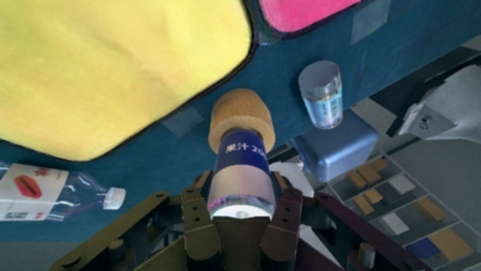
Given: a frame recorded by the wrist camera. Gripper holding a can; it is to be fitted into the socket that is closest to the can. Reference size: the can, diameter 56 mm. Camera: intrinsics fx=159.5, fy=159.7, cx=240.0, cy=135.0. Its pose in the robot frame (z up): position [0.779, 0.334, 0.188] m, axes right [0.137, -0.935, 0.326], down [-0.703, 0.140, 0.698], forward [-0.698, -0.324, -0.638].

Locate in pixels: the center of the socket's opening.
[241, 142]
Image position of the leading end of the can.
[241, 145]
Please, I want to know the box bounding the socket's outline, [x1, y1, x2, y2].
[220, 126, 263, 155]
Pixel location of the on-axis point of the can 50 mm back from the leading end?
[241, 174]
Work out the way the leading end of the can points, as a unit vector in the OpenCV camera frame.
[0.01, -0.53, 0.85]
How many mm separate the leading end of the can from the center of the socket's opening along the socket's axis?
8.0 mm
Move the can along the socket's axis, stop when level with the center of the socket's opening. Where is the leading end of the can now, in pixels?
[241, 140]
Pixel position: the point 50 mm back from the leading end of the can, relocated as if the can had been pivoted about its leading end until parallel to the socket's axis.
[242, 181]
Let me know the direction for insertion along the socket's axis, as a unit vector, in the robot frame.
[0.00, -0.32, -0.95]
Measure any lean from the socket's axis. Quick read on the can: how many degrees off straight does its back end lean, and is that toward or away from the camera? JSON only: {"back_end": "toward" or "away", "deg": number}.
{"back_end": "toward", "deg": 12.6}
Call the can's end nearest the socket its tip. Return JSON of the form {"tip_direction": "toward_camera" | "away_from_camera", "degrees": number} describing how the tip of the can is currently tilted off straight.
{"tip_direction": "away_from_camera", "degrees": 12.6}
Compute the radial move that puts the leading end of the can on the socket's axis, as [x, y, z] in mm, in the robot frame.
[-2.6, -0.2, 0.1]
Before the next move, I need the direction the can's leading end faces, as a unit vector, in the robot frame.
[-0.21, -0.36, -0.91]
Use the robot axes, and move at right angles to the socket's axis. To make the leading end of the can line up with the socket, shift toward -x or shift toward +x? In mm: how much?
-x, 2.6 mm
